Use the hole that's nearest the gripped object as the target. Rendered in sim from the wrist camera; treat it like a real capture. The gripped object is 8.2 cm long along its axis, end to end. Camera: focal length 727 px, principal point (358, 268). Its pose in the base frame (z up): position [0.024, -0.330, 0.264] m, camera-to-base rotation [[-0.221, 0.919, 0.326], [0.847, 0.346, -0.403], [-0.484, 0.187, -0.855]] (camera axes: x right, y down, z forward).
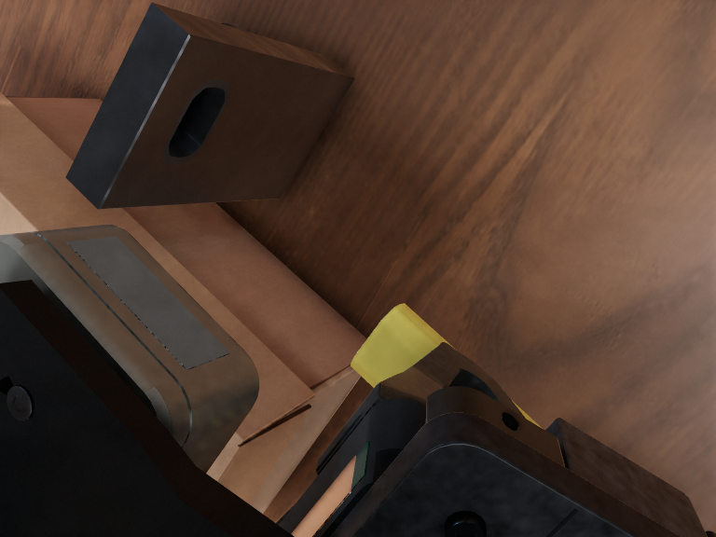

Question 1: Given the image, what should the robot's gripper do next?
Shift the gripped object 11.1 mm up in the image and 4.8 mm towards the camera. Then guide it straight in.
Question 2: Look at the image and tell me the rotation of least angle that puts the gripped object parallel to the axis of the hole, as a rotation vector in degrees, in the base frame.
[-1, 0, 0]
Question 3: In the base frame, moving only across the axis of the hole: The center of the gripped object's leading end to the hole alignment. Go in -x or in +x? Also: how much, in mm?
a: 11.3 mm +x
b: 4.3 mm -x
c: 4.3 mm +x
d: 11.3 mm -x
d
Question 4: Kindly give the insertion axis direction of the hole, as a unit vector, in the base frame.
[-0.34, -0.94, 0.00]
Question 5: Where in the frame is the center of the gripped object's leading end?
(376, 334)
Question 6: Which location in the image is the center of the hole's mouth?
(197, 123)
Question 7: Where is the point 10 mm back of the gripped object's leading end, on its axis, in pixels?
(402, 357)
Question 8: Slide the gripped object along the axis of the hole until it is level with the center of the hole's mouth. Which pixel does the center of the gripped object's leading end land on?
(179, 154)
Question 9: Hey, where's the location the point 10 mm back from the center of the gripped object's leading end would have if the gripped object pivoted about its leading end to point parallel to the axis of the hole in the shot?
(402, 357)
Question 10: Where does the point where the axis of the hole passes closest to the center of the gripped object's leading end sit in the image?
(400, 303)
